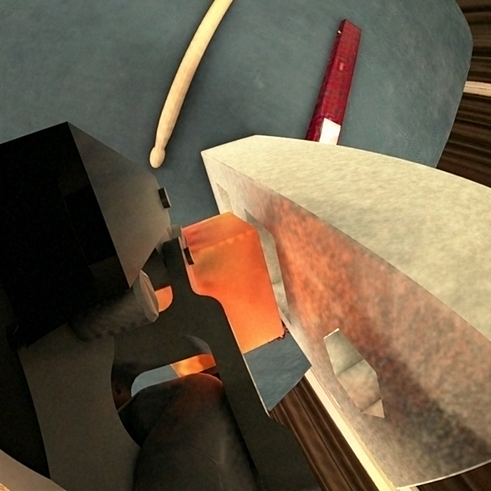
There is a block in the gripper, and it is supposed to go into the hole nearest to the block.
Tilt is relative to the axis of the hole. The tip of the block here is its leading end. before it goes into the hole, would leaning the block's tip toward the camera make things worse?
no
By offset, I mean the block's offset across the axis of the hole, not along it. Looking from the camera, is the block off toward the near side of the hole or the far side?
Near side
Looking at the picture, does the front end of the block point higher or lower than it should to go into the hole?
higher
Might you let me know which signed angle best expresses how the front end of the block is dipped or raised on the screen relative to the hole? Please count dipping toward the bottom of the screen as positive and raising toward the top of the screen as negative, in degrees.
-2°
